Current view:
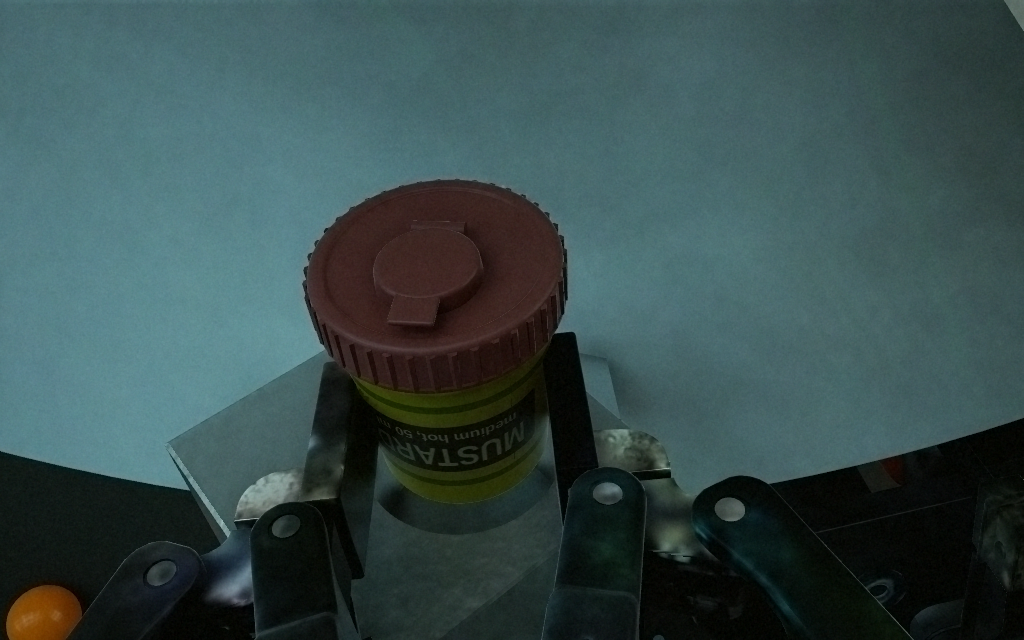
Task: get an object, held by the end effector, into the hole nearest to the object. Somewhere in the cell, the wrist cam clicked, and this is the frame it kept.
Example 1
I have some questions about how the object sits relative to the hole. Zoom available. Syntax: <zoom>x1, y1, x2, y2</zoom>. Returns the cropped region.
<zoom>220, 140, 650, 570</zoom>
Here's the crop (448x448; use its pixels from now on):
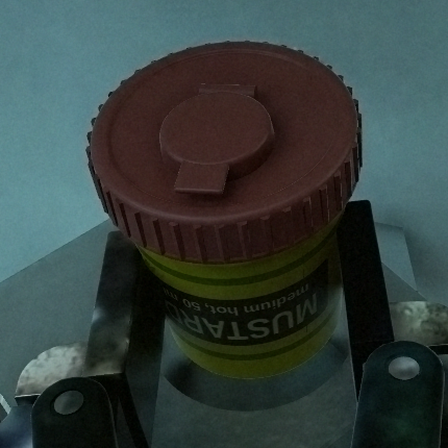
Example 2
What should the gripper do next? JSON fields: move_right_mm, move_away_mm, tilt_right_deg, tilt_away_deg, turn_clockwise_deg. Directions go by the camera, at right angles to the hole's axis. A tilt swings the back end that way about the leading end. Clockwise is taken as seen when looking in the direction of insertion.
{"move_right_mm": -1.0, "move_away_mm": -0.8, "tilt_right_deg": 1, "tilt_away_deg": 0, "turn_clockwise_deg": 0}
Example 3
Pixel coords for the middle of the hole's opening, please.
[252, 317]
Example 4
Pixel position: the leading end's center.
[255, 306]
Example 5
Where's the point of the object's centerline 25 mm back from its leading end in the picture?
[242, 231]
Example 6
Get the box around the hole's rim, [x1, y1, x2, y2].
[147, 238, 357, 410]
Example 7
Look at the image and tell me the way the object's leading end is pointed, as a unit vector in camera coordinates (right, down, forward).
[0.07, 0.69, 0.72]
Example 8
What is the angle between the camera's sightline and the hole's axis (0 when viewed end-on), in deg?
36
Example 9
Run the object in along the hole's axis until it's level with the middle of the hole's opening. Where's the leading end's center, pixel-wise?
[256, 314]
